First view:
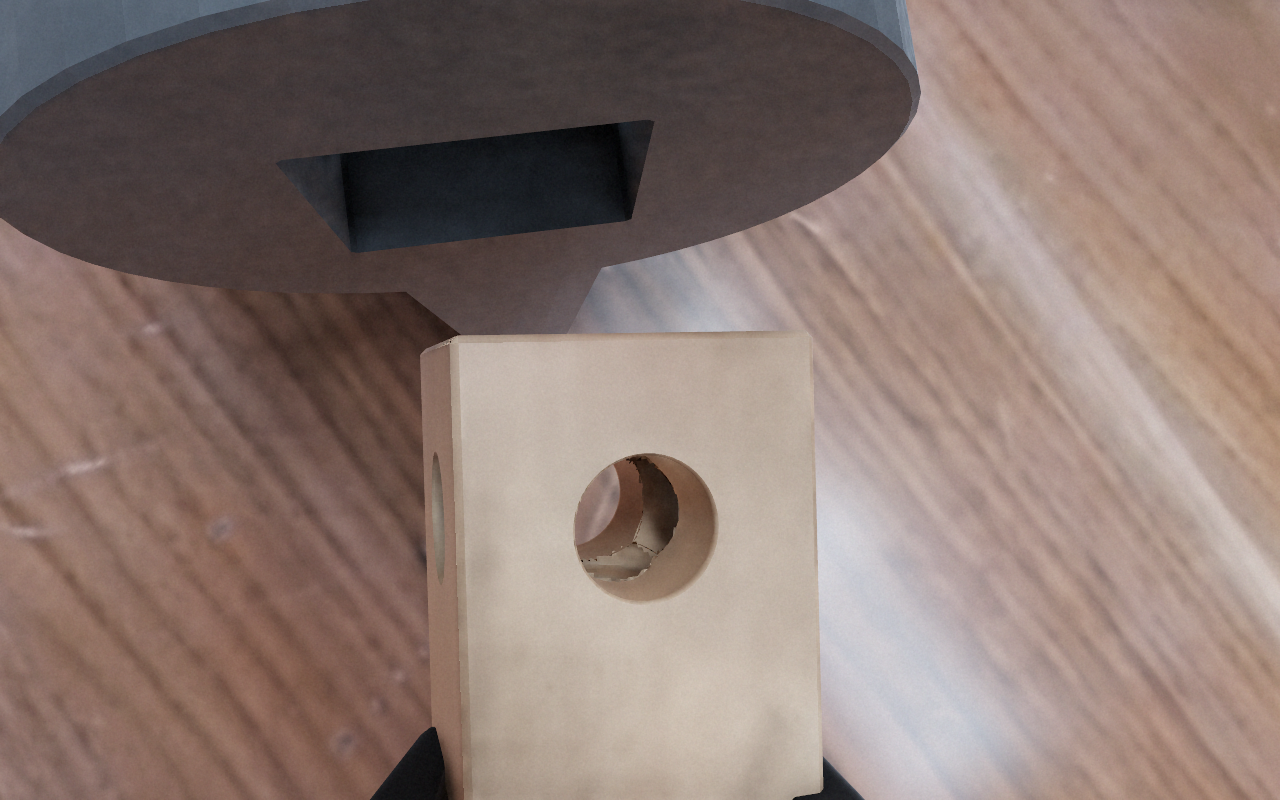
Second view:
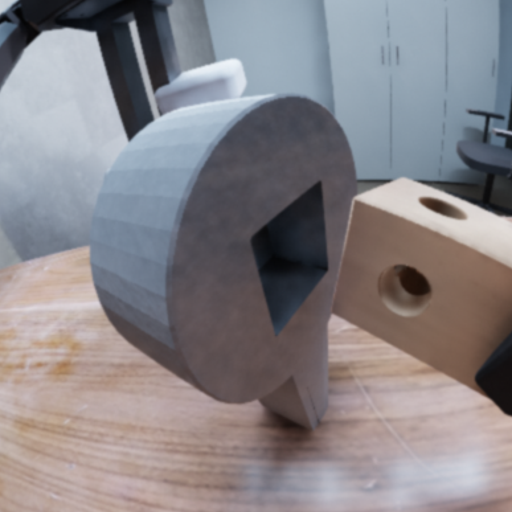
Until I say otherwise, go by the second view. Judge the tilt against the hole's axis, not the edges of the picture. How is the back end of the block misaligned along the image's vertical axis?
Tilted down
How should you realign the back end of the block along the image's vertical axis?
Tilt it up
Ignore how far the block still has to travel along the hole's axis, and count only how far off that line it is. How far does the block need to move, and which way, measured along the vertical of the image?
8.7 mm toward the bottom
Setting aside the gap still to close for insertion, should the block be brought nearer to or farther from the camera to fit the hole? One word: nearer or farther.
nearer
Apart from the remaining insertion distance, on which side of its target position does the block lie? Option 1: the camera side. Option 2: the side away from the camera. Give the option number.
2
